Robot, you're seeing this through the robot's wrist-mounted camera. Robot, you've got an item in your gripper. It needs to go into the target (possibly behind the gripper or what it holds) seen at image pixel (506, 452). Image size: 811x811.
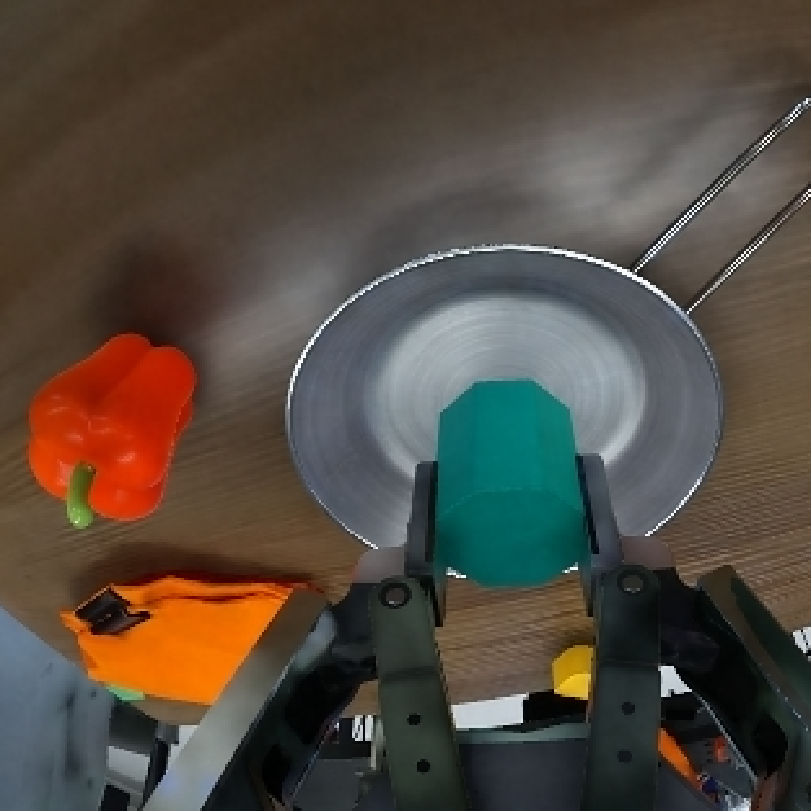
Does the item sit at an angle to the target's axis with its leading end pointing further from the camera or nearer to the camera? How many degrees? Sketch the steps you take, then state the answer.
Leading end at [506, 432]
30 mm back along its center line: [509, 511]
If it were straight, that would be at [510, 511]
The difference has a component of 0.3 px nearer to the camera
At about 2.62 px/mm, that's 0.3 / 2.62 = 0.1 mm
Its tail end leans asin(0.1 / 30) = 0° that way
=> 0°
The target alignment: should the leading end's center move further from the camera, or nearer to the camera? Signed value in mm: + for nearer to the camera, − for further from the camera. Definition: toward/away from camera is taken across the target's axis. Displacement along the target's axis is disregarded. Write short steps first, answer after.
Leading end at [506, 432], target at [506, 452]
Gap along the axis ≈ 4.9 mm
Pushed straight in, it lands at [505, 421]
Its miss has a component of 30.5 px nearer to the camera
Scale that way ≈ 2.49 px/mm
Offset = 30.5 / 2.49 = 12.2 mm
=> -12.2
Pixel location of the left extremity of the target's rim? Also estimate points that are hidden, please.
[300, 462]
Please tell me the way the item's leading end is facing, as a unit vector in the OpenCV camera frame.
[-0.04, -0.67, 0.75]
